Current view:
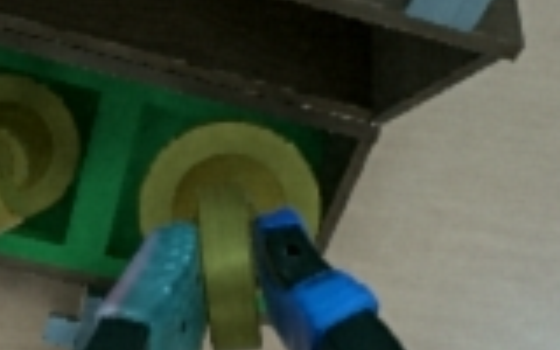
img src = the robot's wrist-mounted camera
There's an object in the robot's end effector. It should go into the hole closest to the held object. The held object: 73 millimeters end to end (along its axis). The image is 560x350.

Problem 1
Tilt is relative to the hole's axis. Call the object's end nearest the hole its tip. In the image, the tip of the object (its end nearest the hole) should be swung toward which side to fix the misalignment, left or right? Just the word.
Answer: left
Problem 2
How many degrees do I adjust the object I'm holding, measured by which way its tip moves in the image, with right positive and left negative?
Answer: -7°
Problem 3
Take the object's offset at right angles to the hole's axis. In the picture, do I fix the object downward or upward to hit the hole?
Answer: Fix it downward in the picture.
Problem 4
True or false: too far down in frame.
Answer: False
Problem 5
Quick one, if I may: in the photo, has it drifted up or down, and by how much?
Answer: Up, 4.6 mm
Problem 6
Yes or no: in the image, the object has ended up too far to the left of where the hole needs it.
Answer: No
